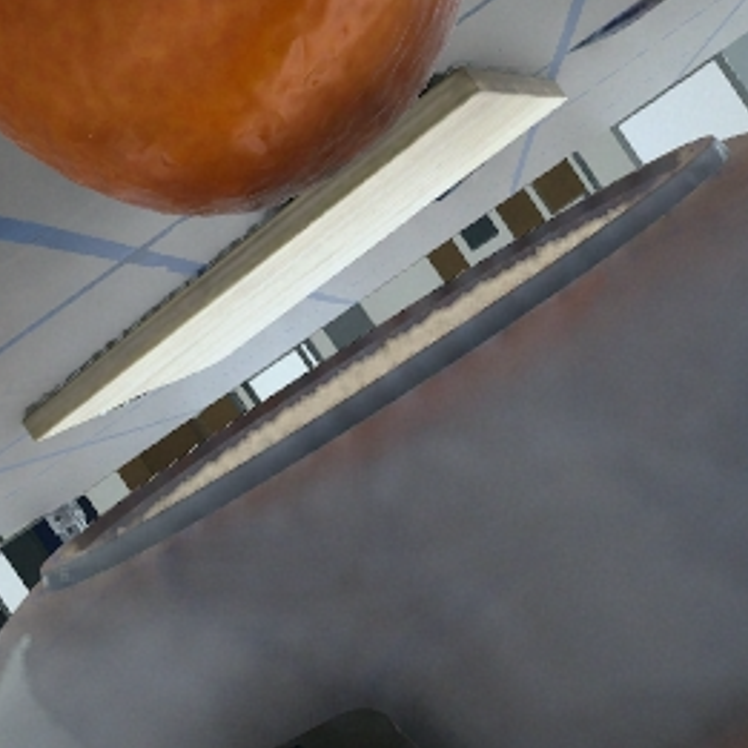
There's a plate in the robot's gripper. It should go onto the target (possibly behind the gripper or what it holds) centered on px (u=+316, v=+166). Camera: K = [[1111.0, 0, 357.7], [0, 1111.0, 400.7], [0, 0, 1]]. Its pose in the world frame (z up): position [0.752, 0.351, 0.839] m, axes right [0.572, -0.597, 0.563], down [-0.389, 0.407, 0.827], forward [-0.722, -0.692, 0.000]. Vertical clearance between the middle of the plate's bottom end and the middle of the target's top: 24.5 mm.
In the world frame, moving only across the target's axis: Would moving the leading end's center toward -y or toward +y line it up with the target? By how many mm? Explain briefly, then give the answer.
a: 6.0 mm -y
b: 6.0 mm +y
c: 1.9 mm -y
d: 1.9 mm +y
Move to the right ≈ 8.2 mm, along [0.73, -0.68, 0.00]
Move away from the viewer ≈ 0.6 mm, along [-0.68, -0.73, 0.00]
y: 8.2 × -0.68 + 0.6 × -0.73 = -6.0 mm
So: a

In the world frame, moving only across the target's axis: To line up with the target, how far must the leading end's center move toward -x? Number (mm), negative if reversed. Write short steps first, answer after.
Move to the right ≈ 8.2 mm, along [0.73, -0.68, 0.00]
Move away from the viewer ≈ 0.6 mm, along [-0.68, -0.73, 0.00]
x: 8.2 × 0.73 + 0.6 × -0.68 = 5.6 mm
So: -5.6

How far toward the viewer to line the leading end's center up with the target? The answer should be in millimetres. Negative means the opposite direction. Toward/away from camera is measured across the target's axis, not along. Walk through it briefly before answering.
Leading end at (368, 348), target at (316, 166)
Gap along the axis ≈ 24.5 mm
Pushed straight on, it lands at (267, 199)
Its miss has a component of 0.9 px toward the viewer
Scale that way ≈ 1.43 px/mm
Offset = 0.9 / 1.43 = 0.6 mm
So: -0.6

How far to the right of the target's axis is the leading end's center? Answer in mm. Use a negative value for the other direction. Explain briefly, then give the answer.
Leading end at (368, 348), target at (316, 166)
Gap along the axis ≈ 24.5 mm
Pushed straight on, it lands at (267, 199)
Its miss has a component of 60.0 px to the left
Scale that way ≈ 7.36 px/mm
Offset = 60.0 / 7.36 = 8.2 mm
So: -8.2

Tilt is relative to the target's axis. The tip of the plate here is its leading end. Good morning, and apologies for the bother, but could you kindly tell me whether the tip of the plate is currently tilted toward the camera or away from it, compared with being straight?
Toward

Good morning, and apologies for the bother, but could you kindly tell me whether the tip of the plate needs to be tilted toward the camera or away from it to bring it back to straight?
Away

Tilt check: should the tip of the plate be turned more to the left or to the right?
left

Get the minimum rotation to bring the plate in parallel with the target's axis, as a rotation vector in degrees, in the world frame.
[-3, 4, 0]

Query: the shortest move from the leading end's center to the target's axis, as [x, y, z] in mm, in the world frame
[5.6, -6.0, 0.0]

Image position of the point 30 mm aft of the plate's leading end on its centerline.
(485, 530)

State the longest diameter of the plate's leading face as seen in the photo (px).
805 px

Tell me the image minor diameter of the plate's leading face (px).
46 px

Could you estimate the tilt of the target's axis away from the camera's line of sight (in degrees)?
79°
